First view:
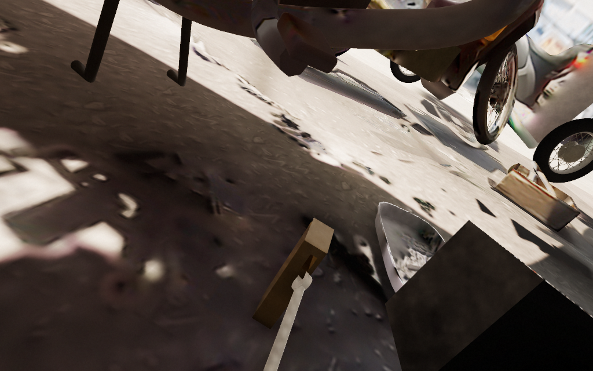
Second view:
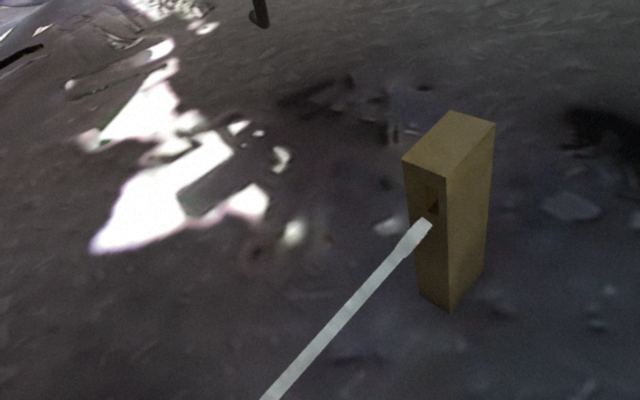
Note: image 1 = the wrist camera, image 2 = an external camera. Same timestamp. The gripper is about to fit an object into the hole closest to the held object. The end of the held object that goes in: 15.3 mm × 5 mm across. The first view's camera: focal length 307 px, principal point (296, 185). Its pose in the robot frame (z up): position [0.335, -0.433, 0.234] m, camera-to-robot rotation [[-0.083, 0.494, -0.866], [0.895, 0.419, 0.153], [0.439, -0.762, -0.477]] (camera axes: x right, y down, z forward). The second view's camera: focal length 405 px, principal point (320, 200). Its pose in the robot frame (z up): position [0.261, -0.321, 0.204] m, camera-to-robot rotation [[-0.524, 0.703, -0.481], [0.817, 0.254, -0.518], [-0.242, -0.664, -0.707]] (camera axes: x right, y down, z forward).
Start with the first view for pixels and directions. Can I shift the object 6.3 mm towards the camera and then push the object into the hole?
Not yet. Turn the object 23° counterclockwise, as seen from its rear end. Then make that move, and slide it straight in.
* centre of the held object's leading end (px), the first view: (304, 275)
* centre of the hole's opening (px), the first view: (309, 263)
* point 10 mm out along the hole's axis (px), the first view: (305, 271)
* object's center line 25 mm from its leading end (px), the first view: (295, 300)
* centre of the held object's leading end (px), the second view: (424, 225)
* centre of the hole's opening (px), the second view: (432, 200)
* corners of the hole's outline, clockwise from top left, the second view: (424, 183), (437, 189), (439, 217), (426, 211)
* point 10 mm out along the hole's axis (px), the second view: (416, 218)
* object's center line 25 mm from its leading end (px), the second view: (383, 270)
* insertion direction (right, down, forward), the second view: [0.68, -0.64, 0.37]
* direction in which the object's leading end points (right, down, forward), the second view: [0.68, -0.63, 0.37]
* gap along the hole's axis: 7.2 mm
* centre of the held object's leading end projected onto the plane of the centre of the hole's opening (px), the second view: (435, 212)
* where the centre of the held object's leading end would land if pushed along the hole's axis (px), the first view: (306, 269)
